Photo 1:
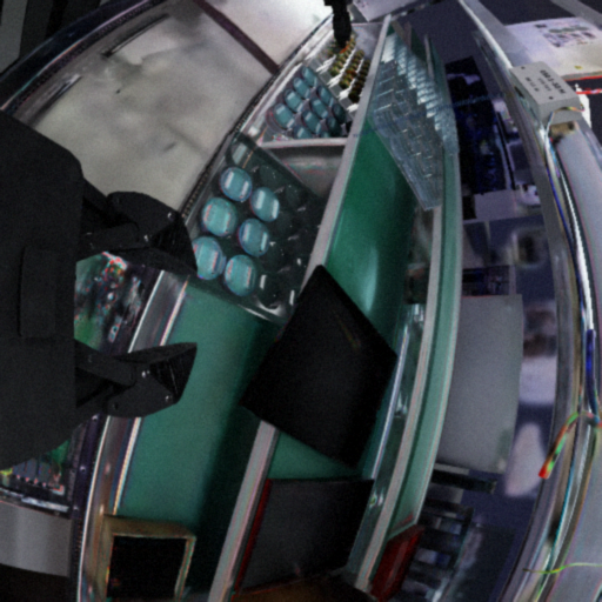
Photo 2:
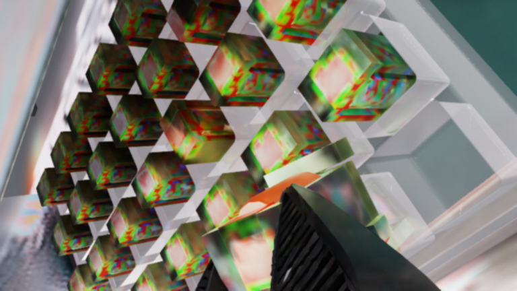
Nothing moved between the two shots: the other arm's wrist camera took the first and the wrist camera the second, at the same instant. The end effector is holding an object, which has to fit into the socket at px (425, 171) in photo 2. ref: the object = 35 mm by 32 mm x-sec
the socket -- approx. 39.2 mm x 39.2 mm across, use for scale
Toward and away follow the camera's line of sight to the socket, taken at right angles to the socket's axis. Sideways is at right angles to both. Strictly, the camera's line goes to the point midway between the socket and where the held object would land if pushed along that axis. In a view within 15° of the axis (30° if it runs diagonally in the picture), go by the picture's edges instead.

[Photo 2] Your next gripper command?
Tilt the object's tail end 13 degrees toward the top of the picture and 7 degrees further from the camera, pivoting on its leading end. Roll it 17 degrees anticlockwise, as seen from its tail end. Move the object 2.3 mm toward the top of the picture and 18.0 mm nearer to the camera. Then push it straight in.

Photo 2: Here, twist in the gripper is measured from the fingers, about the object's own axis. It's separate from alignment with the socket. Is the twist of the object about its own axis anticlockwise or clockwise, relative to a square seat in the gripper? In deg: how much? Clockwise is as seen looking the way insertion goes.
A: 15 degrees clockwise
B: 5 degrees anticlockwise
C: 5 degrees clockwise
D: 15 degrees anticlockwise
A

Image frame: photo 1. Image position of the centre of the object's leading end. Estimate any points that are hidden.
(334, 54)

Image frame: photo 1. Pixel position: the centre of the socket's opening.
(322, 59)

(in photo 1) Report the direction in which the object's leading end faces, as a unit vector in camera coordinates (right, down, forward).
[-0.55, 0.14, 0.82]

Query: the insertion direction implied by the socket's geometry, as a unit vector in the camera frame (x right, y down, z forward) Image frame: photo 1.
[-0.73, 0.04, 0.68]

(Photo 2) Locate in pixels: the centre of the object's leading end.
(338, 194)

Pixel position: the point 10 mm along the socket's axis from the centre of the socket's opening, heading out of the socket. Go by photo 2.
(412, 173)

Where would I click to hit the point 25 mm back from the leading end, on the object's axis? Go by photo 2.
(302, 219)

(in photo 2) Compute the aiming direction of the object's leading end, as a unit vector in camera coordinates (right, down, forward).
[0.58, -0.24, 0.77]

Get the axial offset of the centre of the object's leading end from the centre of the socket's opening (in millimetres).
31.8 mm

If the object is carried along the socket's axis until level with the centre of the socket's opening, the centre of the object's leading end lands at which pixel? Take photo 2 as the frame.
(386, 184)

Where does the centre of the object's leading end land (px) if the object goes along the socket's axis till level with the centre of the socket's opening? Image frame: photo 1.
(324, 59)

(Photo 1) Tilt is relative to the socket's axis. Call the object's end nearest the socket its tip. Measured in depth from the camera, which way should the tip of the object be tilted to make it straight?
Toward the camera
